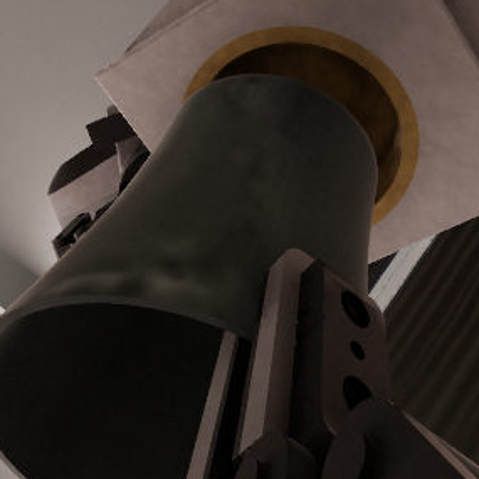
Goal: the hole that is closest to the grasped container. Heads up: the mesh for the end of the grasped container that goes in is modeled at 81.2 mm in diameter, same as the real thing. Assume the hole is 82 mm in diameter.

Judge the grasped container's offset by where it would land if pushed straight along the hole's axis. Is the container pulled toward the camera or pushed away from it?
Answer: pushed
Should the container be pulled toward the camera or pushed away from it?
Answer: pulled
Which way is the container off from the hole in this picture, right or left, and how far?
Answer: Left, 7 mm
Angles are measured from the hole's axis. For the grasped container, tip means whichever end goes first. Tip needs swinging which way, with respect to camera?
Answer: Away from the camera.
